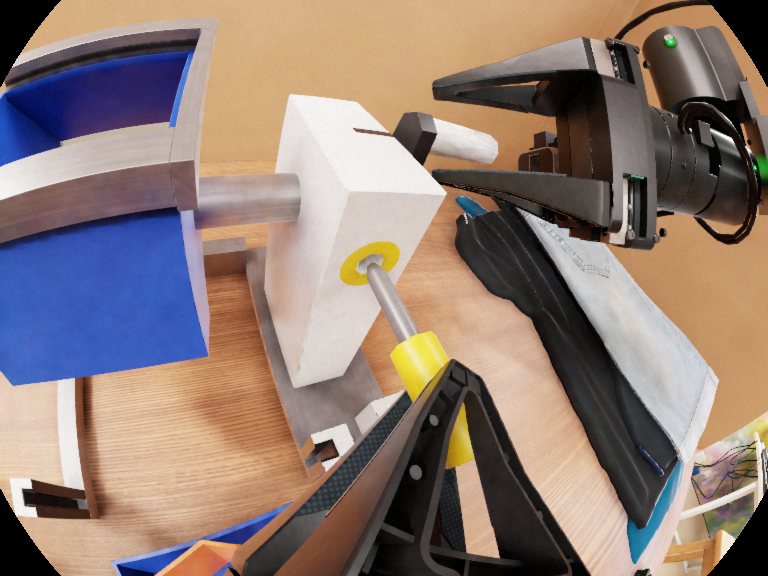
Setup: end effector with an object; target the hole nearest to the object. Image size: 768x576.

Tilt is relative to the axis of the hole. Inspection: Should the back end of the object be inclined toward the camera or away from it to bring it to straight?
The back end should be inclined 2° away from the camera.
